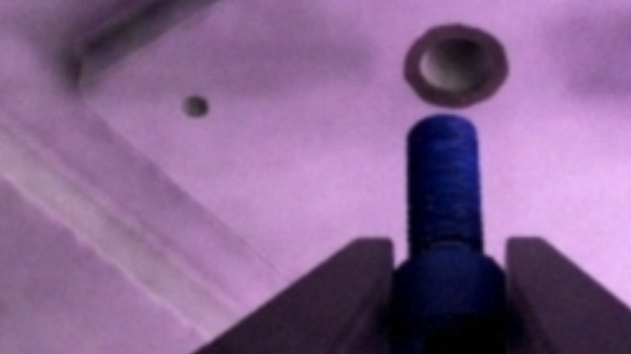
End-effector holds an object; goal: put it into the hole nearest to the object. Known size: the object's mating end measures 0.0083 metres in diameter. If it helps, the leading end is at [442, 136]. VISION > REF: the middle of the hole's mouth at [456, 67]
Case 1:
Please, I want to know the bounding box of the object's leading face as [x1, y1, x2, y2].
[406, 113, 478, 159]

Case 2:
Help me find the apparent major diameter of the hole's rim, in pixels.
73 px

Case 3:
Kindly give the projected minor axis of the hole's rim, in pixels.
57 px

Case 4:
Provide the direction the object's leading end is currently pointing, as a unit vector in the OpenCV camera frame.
[-0.08, -0.72, 0.69]

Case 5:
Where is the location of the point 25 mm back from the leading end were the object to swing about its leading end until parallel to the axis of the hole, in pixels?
[452, 301]

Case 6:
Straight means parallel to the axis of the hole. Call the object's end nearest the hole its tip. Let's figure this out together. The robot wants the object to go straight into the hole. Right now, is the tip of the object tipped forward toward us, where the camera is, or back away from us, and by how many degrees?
Forward toward us, 8.0 degrees.

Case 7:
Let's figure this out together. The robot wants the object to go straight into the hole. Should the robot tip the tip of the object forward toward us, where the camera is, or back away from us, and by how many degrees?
Back away from us, 8.0 degrees.

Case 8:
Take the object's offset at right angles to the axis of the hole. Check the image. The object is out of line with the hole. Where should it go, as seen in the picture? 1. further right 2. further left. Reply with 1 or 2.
1
